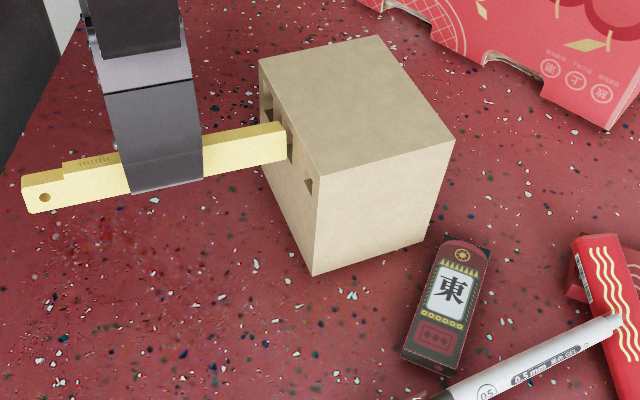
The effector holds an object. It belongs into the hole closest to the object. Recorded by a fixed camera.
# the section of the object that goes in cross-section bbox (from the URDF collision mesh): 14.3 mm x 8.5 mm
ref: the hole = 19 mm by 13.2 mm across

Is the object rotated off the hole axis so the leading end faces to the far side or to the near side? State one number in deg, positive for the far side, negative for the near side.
1

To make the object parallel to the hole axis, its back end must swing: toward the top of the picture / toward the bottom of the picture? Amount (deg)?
2° down

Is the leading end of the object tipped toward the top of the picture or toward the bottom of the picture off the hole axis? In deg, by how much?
2° down

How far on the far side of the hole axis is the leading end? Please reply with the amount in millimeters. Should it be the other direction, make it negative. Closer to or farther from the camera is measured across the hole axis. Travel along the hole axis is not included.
-4.8

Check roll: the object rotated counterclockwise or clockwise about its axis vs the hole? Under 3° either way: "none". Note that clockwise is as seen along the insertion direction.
Counterclockwise

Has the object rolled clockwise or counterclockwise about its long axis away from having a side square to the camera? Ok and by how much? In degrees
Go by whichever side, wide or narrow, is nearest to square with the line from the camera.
33° clockwise

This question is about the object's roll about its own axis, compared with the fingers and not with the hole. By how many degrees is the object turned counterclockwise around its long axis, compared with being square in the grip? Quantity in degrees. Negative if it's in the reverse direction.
6
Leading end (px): (283, 139)
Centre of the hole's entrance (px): (287, 140)
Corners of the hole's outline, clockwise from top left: (282, 114), (292, 135), (292, 165), (281, 145)
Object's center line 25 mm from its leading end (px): (225, 151)
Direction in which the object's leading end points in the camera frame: [0.93, -0.22, 0.30]
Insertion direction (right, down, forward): [0.92, -0.26, 0.28]
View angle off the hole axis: 75°
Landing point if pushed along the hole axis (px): (289, 138)
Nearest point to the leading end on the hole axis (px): (280, 142)
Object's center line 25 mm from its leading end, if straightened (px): (226, 154)
